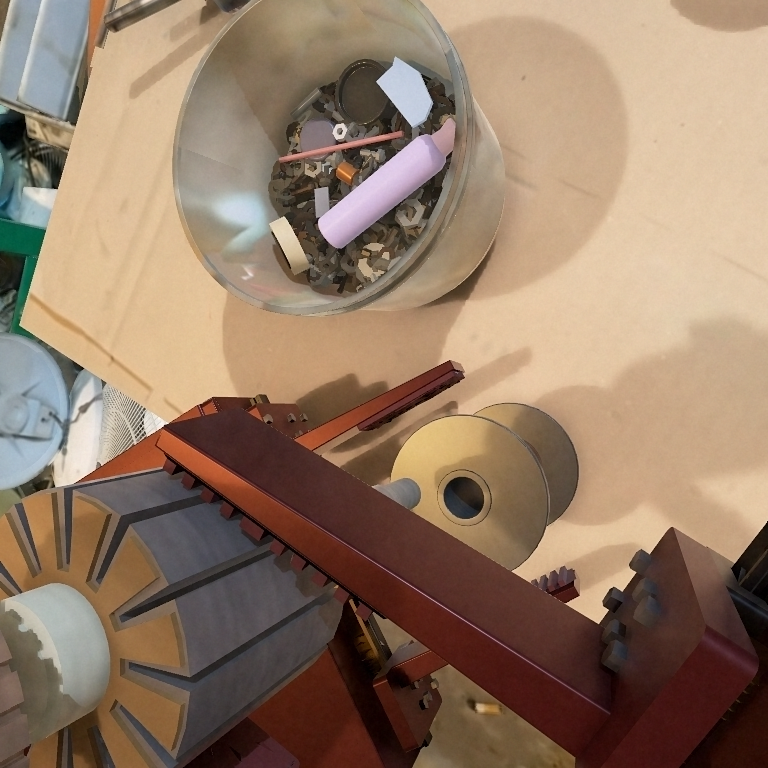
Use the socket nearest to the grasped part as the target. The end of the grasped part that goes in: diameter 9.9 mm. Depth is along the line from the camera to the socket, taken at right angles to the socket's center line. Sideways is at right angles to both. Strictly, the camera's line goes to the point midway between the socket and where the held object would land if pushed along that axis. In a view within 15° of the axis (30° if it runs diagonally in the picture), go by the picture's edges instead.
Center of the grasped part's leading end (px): (407, 492)
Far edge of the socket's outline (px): (446, 507)
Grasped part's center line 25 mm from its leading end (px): (371, 509)
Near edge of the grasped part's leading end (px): (420, 485)
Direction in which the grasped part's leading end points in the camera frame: [0.44, -0.03, 0.90]
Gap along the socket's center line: 0.015 m
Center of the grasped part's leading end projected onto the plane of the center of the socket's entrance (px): (426, 484)

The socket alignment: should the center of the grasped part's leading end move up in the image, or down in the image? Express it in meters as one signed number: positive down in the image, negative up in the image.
0.010

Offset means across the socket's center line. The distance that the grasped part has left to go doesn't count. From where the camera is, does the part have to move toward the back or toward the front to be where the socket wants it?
front

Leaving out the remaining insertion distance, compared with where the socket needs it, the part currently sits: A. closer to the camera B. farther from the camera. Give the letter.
B

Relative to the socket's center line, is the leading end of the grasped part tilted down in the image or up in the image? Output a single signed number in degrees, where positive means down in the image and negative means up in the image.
1

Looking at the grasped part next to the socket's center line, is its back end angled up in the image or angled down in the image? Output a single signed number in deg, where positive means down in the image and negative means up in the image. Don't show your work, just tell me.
-1
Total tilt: 1 deg
